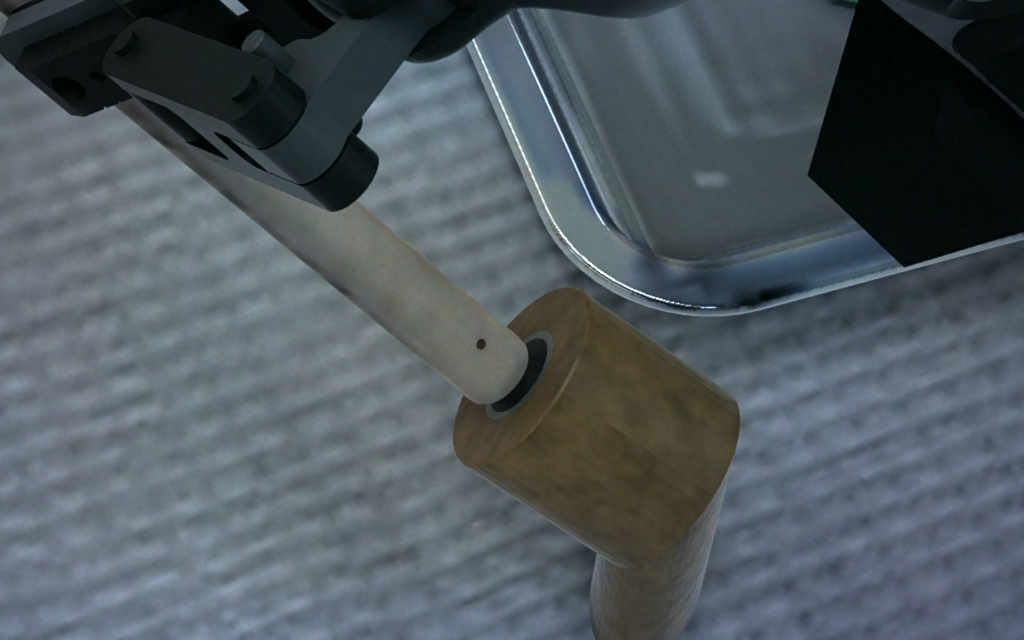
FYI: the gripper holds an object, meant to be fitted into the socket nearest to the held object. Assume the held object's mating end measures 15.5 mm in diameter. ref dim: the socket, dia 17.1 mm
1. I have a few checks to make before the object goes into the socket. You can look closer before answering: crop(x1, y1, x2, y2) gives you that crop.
crop(240, 160, 590, 510)
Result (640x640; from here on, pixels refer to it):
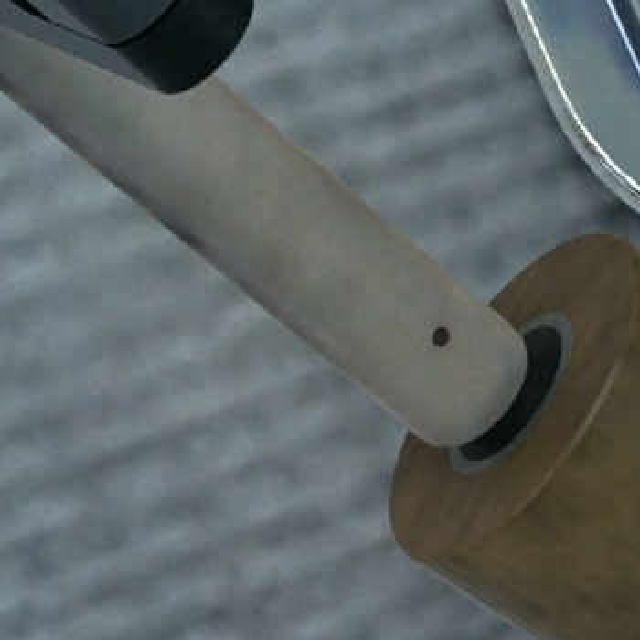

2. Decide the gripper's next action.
Swing the object's rear end 5° toward the bottom of the picture and 7° away from the viewer, pivoting on its leading end. Move the object 1.9 mm toward the top of the picture and 1.7 mm away from the viewer. Then slide it straight in.
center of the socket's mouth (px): (510, 393)
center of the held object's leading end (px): (483, 396)
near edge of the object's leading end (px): (511, 416)
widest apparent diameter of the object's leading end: 138 px
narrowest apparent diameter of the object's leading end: 69 px
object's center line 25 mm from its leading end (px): (325, 265)
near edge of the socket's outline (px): (536, 411)
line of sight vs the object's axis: 60°
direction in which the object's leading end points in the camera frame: [0.66, 0.56, 0.49]
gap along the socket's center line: 3.2 mm
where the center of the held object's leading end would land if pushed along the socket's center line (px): (505, 411)
